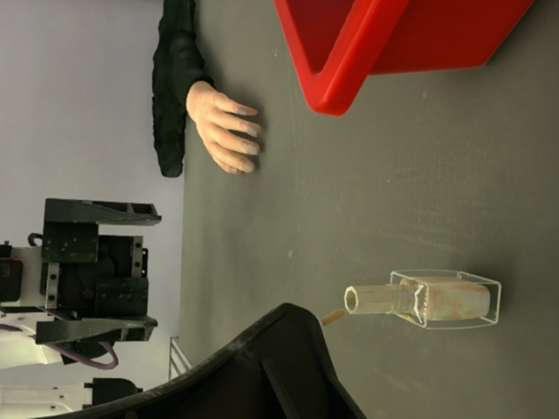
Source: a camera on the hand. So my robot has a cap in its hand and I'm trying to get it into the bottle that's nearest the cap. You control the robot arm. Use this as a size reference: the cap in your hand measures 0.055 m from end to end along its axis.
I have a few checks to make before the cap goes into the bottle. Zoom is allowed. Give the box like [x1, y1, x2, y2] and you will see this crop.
[290, 260, 390, 360]
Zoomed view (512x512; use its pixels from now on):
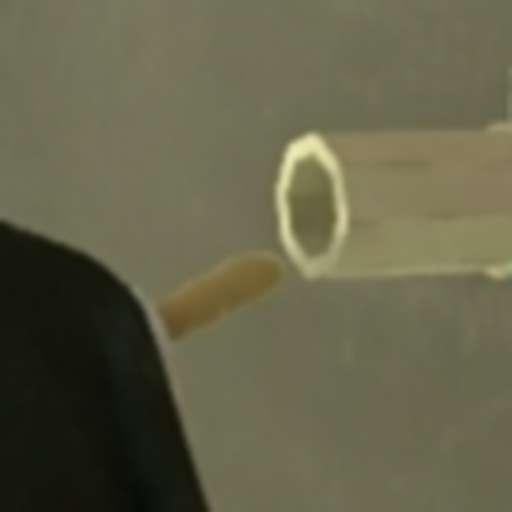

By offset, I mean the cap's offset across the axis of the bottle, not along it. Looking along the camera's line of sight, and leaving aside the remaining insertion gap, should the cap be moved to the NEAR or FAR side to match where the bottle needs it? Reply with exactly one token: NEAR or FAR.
NEAR

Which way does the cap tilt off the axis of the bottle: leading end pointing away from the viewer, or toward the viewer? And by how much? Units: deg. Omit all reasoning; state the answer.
away, 32°

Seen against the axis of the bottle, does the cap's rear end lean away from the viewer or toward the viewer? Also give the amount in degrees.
toward, 32°

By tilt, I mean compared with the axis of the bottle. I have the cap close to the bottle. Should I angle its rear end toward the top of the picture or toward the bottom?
Top

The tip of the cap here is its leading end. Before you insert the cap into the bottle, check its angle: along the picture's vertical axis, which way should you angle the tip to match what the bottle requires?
Down

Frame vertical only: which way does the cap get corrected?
Toward the top

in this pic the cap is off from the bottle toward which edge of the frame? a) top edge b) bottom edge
b
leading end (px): [271, 265]
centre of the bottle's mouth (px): [311, 206]
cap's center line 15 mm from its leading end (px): [174, 318]
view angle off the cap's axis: 33°
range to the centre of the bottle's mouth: 19.8 cm
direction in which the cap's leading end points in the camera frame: [0.58, -0.09, 0.81]
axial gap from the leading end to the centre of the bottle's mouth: 2.5 mm
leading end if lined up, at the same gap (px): [282, 207]
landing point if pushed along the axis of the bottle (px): [300, 263]
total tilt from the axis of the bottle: 34°
